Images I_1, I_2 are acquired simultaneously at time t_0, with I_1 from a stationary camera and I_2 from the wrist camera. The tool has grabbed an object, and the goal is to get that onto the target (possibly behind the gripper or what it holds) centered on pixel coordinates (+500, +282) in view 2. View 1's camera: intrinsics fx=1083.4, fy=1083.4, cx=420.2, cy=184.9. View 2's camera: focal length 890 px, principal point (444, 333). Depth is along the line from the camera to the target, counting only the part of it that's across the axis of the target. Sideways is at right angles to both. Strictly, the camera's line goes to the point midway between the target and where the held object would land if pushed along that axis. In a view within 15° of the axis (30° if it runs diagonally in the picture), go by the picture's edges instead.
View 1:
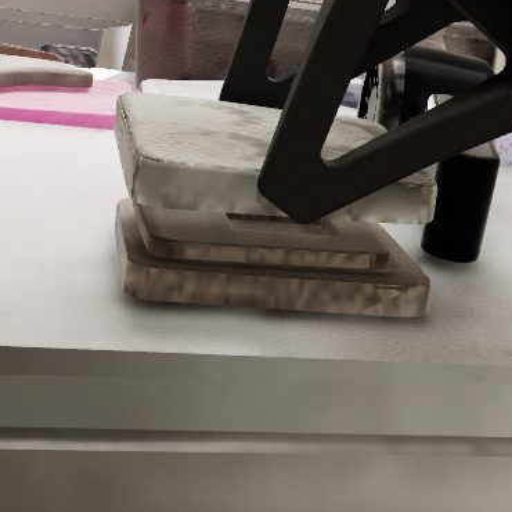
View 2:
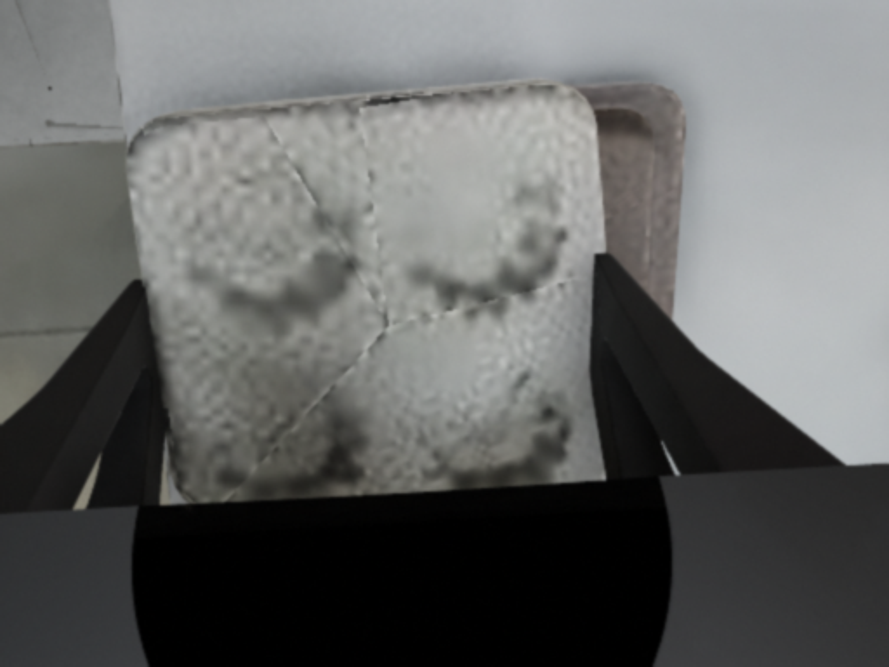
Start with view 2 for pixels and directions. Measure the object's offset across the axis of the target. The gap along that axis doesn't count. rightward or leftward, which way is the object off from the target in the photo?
leftward

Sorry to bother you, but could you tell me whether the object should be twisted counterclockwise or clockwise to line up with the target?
Clockwise

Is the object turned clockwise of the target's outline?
No.

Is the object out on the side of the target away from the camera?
No

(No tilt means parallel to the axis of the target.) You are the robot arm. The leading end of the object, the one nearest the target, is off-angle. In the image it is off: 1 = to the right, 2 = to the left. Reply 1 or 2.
1

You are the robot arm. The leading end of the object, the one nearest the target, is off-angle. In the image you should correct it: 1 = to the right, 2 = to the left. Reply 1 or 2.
2

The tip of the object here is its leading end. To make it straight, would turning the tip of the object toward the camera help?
Yes

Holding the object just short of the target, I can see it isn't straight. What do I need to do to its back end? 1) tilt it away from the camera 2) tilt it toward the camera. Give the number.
1
